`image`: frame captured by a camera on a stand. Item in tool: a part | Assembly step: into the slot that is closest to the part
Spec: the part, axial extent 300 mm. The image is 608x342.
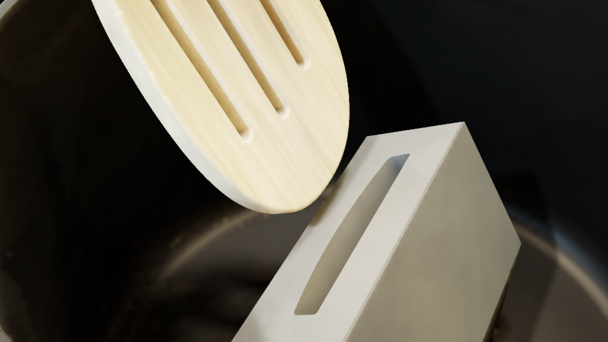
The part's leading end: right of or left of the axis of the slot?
left

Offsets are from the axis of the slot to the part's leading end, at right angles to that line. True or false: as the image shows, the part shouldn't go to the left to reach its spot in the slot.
True

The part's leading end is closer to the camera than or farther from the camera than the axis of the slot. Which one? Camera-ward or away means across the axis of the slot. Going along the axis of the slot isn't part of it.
farther

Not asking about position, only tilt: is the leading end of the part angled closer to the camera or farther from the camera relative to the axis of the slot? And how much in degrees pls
0°

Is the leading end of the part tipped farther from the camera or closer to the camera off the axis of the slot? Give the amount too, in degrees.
0°

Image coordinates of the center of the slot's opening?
(352, 227)

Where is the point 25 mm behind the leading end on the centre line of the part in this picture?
(272, 102)

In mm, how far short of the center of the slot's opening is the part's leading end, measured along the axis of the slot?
6.6 mm

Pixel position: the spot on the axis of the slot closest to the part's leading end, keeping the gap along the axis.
(339, 206)

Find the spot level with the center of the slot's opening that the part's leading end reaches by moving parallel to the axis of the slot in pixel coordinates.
(333, 205)

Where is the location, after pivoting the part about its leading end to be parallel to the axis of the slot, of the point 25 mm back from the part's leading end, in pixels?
(271, 102)
